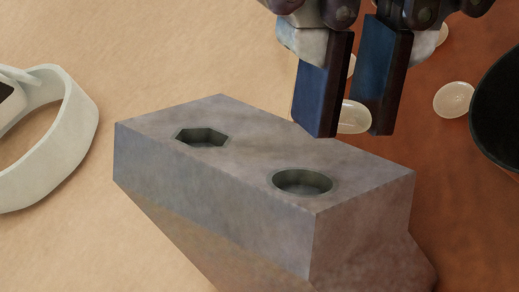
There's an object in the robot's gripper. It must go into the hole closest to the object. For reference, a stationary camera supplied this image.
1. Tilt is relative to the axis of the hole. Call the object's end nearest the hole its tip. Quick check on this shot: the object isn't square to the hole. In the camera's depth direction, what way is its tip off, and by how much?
Toward the camera, 7°
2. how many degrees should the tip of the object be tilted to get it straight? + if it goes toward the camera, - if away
-7°
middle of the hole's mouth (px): (302, 181)
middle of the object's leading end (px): (342, 129)
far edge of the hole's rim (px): (304, 169)
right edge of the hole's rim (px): (333, 185)
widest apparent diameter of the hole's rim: 61 px
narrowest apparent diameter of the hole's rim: 25 px
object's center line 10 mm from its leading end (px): (345, 100)
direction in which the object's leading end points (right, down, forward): [-0.09, 0.96, 0.26]
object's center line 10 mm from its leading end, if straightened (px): (345, 101)
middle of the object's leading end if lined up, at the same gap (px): (308, 126)
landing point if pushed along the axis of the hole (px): (335, 184)
